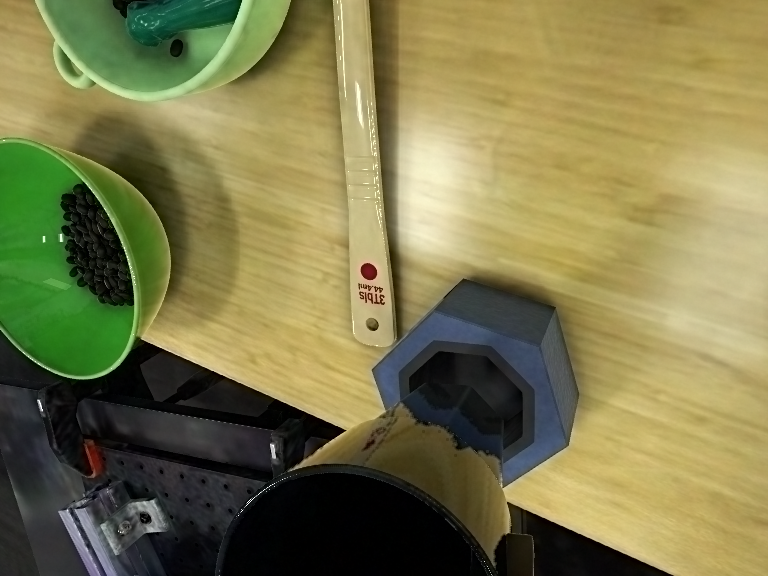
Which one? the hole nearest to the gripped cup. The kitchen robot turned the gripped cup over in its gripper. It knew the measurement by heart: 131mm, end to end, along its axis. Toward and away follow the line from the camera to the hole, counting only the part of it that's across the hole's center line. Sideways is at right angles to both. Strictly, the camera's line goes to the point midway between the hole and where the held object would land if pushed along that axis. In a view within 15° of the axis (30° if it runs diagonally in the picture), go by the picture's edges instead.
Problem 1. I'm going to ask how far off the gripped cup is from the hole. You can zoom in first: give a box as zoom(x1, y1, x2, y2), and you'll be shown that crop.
zoom(280, 176, 680, 576)
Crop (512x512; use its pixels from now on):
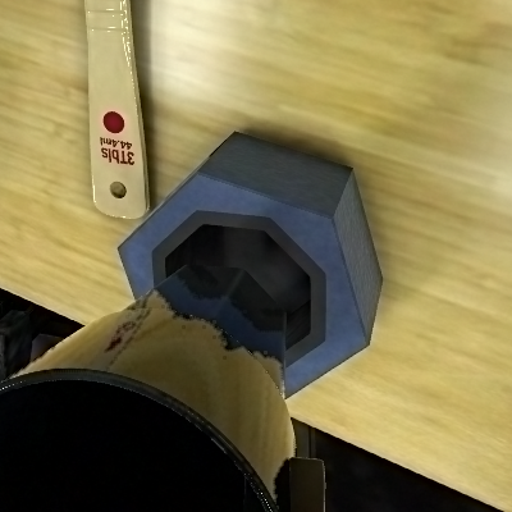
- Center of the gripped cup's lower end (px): [214, 334]
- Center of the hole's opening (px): [235, 294]
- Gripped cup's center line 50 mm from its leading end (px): [184, 391]
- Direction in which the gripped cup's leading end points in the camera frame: [0.29, -0.08, 0.95]
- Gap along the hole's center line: 29.4 mm
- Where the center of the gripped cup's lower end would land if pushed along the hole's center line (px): [236, 294]
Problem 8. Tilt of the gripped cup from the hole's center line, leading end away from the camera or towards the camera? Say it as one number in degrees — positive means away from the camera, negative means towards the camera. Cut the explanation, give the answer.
+15
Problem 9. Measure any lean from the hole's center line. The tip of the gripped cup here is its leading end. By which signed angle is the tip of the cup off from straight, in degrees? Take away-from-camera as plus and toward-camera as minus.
+15°
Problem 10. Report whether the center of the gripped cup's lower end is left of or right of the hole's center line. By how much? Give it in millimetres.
Right, 0.5 mm
